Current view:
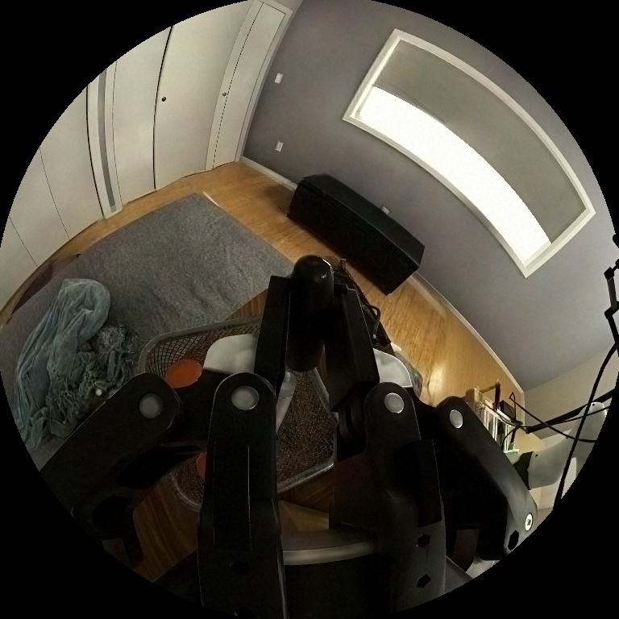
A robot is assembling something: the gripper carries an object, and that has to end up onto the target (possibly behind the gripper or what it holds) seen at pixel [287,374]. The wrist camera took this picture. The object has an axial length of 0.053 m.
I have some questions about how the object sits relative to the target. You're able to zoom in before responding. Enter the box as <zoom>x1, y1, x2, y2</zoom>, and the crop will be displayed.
<zoom>260, 290, 360, 390</zoom>
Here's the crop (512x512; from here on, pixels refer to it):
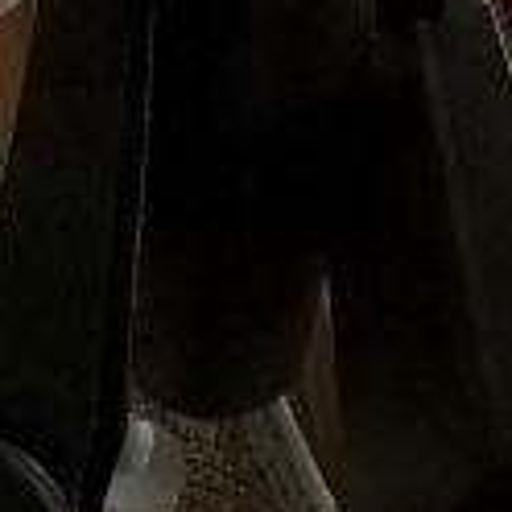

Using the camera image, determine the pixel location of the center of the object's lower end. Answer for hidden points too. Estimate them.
[209, 331]

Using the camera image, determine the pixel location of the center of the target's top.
[139, 433]

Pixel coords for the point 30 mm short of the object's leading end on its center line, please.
[241, 112]

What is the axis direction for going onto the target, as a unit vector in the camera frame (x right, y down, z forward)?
[-0.31, 0.52, 0.80]

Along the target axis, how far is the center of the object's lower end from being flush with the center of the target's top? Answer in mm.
28 mm

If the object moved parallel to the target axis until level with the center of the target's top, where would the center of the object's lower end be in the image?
[141, 414]

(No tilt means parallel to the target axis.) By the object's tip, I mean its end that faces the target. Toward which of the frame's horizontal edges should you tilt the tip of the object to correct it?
Toward the top edge

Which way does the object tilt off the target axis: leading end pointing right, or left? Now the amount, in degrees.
Right, 11.8 degrees

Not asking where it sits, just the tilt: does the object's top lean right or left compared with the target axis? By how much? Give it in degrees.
Left, 11.8 degrees

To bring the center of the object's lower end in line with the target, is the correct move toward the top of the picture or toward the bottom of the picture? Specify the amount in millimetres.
Down, 2 mm

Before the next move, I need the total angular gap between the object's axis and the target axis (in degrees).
15.7 degrees
